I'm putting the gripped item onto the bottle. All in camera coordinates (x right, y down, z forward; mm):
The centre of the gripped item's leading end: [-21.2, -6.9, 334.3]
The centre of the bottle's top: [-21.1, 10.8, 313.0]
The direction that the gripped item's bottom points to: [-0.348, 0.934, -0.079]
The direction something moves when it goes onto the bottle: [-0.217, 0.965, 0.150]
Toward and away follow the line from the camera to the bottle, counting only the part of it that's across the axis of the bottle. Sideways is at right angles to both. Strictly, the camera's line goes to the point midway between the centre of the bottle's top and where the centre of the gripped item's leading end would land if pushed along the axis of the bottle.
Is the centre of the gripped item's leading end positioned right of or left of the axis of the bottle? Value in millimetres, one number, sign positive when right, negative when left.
-2.5
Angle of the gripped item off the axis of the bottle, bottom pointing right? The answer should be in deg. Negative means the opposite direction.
-8.6
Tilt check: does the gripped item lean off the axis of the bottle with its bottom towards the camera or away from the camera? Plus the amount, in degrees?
12.7° towards
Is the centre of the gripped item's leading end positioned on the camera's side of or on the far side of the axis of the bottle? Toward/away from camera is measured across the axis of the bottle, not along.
Far side
